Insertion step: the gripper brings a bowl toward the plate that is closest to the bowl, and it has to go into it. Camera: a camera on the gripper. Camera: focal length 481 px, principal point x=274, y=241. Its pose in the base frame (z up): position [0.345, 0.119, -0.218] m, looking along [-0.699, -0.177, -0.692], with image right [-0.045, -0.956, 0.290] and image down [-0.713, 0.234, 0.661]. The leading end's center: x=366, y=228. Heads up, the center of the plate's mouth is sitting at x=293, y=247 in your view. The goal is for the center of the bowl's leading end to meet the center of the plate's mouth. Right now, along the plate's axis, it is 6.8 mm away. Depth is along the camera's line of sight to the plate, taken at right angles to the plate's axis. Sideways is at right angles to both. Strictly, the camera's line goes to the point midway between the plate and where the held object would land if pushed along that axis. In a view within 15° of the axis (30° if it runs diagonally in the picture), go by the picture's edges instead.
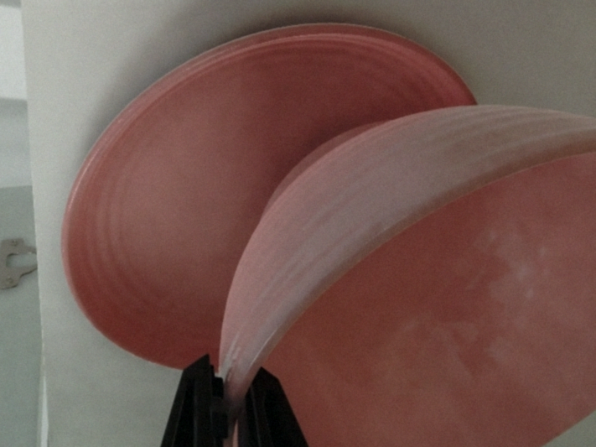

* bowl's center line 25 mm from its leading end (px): x=397, y=269
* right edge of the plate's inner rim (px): x=483, y=141
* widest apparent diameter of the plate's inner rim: 436 px
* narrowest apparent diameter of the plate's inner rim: 307 px
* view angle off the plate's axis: 48°
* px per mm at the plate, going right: 2.5
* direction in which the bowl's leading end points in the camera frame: [-0.29, -0.60, 0.75]
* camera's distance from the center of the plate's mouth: 19.4 cm
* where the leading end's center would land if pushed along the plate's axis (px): x=359, y=218
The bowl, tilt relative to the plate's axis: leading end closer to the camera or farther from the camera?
farther
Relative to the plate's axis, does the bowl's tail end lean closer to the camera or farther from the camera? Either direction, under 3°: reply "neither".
closer
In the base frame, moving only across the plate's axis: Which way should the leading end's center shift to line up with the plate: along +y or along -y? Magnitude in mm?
28.2 mm +y
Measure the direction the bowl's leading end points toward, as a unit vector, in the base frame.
[-0.09, 0.00, -1.00]
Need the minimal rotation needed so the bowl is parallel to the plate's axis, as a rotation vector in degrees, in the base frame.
[0, -5, 0]
